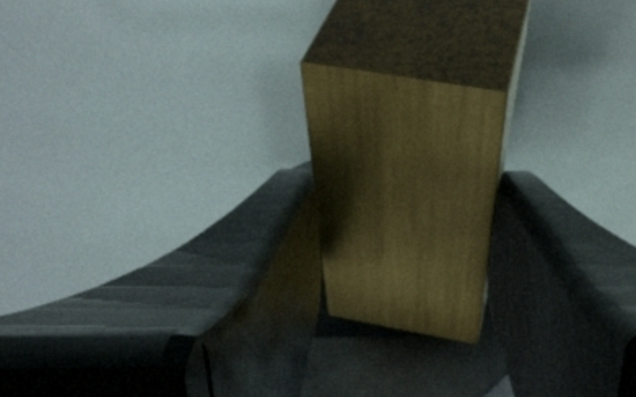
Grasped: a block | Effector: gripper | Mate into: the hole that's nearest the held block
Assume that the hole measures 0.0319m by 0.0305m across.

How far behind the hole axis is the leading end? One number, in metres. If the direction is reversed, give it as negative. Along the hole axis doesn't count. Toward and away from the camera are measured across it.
-0.0026
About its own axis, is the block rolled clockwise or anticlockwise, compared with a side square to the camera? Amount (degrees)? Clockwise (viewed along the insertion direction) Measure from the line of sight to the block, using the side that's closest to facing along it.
Clockwise, 12°
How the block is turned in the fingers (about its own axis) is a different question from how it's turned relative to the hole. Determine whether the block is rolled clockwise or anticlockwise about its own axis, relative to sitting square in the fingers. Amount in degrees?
Clockwise, 14°
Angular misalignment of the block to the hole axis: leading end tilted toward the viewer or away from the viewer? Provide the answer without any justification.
Toward
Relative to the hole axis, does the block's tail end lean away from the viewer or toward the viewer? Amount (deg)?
Away, 6°
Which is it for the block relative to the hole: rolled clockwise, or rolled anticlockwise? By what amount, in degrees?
Clockwise, 14°
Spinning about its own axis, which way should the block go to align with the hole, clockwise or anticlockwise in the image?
It should go anticlockwise.
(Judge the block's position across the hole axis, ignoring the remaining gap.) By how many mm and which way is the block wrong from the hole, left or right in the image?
8.5 mm right
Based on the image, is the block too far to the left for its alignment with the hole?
No
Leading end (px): [417, 273]
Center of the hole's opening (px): [375, 269]
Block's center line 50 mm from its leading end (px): [422, 68]
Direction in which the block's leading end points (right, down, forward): [-0.01, 0.72, 0.70]
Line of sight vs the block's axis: 39°
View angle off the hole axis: 33°
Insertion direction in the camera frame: [-0.02, 0.63, 0.77]
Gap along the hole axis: 0.0027 m
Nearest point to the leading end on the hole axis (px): [375, 262]
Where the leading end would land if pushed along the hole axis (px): [417, 280]
